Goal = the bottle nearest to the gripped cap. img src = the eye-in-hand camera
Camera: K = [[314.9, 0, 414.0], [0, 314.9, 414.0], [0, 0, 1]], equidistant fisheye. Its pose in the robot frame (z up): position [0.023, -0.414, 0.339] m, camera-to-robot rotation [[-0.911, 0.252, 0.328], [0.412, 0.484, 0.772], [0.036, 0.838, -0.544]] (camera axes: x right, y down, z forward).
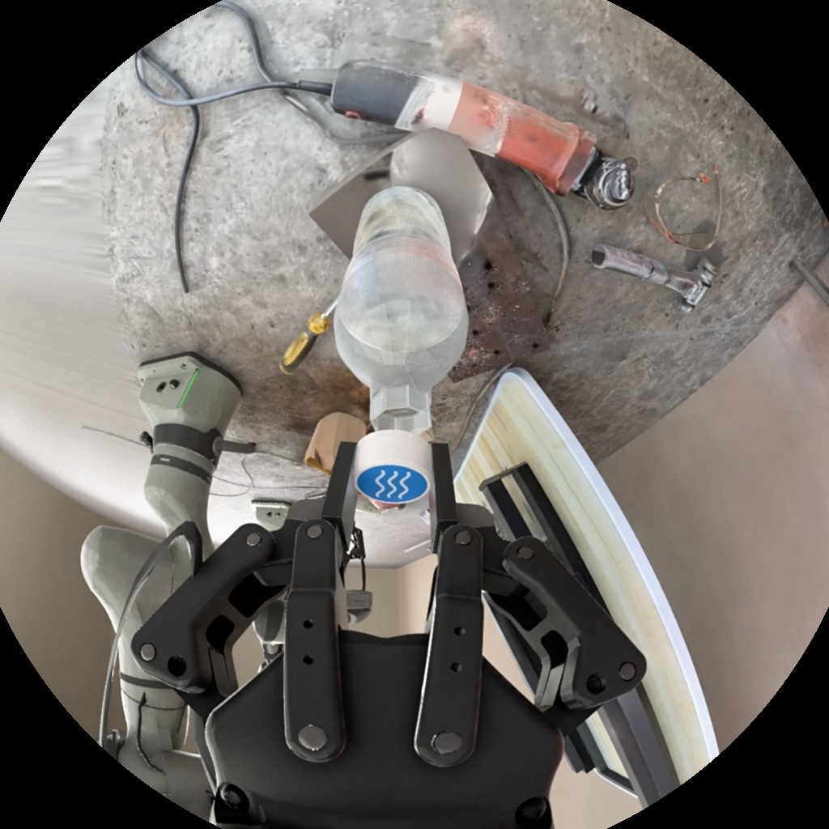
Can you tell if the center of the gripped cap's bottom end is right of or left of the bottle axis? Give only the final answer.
left
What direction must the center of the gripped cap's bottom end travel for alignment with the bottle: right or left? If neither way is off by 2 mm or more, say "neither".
right
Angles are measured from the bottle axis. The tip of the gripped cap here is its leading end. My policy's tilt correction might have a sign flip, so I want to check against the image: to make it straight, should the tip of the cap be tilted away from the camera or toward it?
The tip should be tilted toward the camera.
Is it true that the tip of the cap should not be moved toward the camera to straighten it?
No
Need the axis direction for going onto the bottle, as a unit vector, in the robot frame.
[0.00, 0.00, -1.00]
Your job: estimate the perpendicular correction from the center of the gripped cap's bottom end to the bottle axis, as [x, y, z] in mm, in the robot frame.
[-4.6, -2.4, 0.0]
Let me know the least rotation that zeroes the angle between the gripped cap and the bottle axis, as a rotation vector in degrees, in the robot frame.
[-12, 3, 0]
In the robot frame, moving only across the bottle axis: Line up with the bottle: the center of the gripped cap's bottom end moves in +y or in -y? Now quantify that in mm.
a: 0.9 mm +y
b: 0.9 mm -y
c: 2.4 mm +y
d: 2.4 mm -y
d
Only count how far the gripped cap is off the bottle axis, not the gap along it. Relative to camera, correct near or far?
Near
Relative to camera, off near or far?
Far
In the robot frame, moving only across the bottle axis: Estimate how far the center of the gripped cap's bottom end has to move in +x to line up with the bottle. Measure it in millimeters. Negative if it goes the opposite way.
-4.6
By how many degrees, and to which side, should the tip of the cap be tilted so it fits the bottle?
3° to the left
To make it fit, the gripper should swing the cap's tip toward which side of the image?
Left
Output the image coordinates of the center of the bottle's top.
(401, 423)
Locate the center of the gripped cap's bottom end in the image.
(394, 456)
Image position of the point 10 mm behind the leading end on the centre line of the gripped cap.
(392, 476)
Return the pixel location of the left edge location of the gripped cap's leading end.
(355, 454)
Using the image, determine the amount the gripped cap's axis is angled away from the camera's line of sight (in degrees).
53
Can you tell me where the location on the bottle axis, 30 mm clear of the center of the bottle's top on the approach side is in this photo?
(402, 492)
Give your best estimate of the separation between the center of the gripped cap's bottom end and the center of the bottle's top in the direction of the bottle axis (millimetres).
13.0
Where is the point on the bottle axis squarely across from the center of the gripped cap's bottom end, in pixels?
(401, 451)
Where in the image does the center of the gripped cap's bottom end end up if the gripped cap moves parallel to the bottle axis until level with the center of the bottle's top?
(394, 428)
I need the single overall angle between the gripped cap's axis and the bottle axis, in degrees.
12
